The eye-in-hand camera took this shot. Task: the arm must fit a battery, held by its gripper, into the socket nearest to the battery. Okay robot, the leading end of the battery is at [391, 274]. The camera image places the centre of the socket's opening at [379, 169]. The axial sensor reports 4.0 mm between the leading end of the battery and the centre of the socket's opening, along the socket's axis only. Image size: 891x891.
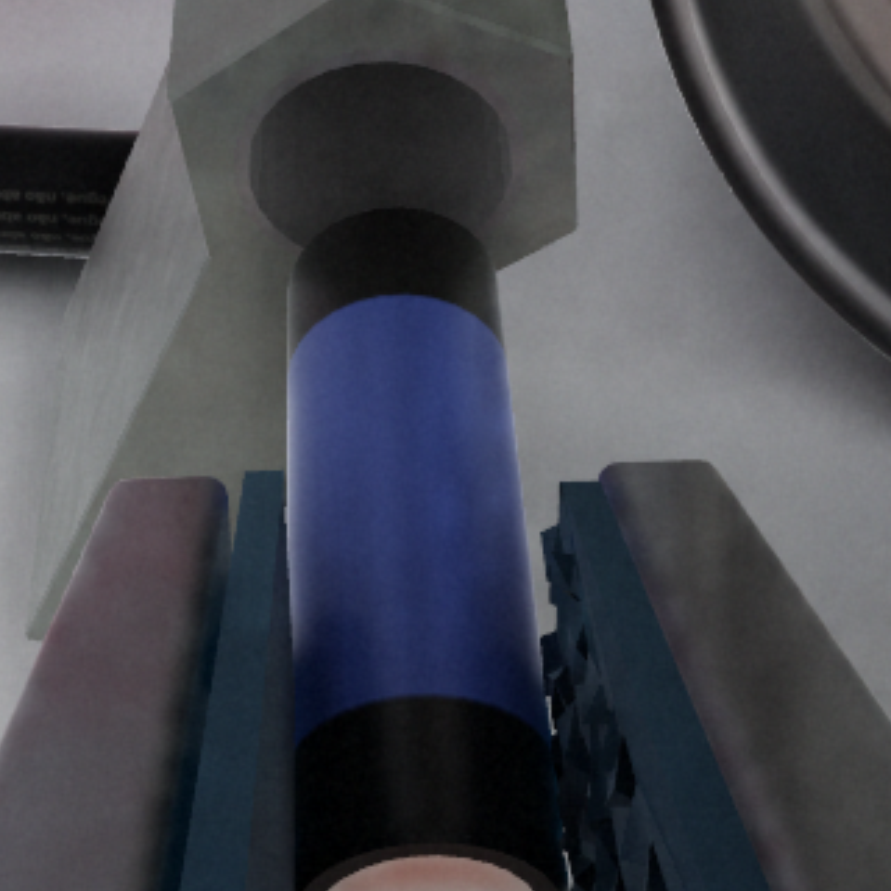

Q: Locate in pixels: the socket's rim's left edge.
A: [247, 174]
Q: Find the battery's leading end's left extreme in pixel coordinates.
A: [292, 278]
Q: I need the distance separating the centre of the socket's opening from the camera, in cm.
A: 12.4 cm
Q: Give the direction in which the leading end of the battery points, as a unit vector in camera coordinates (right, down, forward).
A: [0.00, -0.74, 0.68]
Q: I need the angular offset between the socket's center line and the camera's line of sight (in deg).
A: 41 degrees
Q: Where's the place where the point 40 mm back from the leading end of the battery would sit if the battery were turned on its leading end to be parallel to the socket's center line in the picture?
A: [407, 789]
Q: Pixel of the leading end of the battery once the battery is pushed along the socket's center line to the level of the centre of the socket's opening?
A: [390, 233]
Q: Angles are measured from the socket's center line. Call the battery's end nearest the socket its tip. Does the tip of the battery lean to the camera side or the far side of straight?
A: It leans to the far side, by 6°.
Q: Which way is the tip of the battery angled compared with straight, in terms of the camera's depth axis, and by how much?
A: Away from the camera, 6°
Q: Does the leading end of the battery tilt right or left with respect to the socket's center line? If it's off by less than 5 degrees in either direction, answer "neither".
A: neither
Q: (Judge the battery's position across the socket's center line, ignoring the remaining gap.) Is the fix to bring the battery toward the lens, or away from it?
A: Toward the lens, 5.9 mm.
